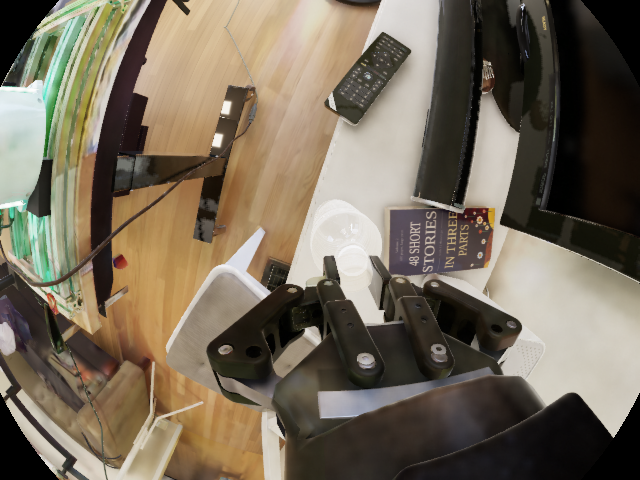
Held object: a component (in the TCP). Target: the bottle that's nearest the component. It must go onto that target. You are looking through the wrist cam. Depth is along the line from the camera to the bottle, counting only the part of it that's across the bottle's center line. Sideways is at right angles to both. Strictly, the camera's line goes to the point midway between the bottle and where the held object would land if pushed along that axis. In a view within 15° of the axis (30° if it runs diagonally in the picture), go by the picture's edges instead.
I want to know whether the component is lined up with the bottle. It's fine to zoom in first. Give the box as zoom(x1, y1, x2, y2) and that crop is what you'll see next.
zoom(300, 220, 400, 320)
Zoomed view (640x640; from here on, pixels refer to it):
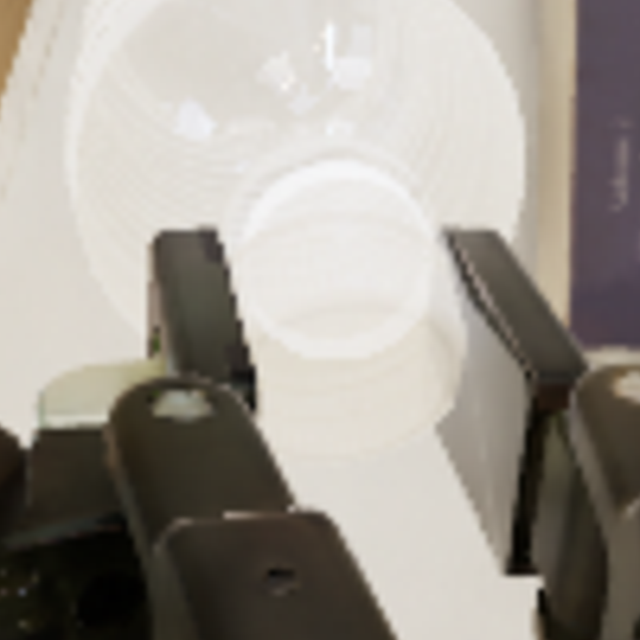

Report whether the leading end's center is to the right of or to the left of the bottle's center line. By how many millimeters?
2.8 mm left

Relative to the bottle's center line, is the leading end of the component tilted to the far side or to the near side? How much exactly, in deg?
23.8° to the near side

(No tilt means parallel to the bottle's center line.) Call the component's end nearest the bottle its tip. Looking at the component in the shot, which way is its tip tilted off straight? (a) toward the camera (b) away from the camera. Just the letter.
a

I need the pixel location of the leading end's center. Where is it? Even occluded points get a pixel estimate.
(327, 307)

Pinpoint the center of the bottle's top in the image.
(341, 271)

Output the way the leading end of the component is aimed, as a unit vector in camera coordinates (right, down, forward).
[-0.05, -0.62, 0.78]

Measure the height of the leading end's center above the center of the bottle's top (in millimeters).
8.0

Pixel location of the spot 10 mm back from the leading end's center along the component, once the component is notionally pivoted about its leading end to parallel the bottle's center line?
(340, 342)

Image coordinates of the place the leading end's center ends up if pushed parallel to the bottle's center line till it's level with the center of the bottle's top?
(318, 282)
